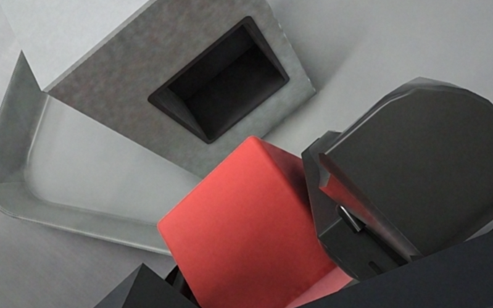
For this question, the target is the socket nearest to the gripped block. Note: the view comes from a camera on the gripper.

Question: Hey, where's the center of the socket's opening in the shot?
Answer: [226, 88]

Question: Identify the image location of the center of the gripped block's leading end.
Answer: [238, 188]

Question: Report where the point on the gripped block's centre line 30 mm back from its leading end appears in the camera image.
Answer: [296, 276]

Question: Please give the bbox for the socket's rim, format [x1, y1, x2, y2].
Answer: [152, 20, 286, 141]

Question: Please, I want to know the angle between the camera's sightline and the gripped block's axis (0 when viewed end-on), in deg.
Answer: 66°

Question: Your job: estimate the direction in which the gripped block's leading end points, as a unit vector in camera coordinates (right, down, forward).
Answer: [-0.54, -0.74, 0.39]

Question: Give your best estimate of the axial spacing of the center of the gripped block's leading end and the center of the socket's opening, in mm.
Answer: 37 mm

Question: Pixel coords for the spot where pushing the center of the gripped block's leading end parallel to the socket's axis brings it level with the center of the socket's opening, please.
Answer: [181, 101]

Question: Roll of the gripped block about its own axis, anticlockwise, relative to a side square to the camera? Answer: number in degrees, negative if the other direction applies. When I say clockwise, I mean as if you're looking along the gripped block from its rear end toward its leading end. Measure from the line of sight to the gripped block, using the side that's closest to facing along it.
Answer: 21

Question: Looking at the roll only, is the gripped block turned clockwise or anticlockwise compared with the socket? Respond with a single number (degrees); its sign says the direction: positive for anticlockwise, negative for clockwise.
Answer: 9

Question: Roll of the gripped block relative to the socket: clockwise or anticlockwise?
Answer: anticlockwise

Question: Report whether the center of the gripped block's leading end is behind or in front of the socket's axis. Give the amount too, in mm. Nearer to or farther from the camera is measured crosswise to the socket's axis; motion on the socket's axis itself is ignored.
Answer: in front, 8 mm

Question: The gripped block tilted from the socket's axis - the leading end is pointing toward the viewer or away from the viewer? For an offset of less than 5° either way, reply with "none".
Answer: none

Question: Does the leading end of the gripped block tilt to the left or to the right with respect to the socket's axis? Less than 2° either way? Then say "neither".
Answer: neither

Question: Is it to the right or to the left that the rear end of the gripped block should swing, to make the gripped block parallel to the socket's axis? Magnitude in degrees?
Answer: 0°

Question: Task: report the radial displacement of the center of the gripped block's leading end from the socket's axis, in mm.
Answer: 17 mm
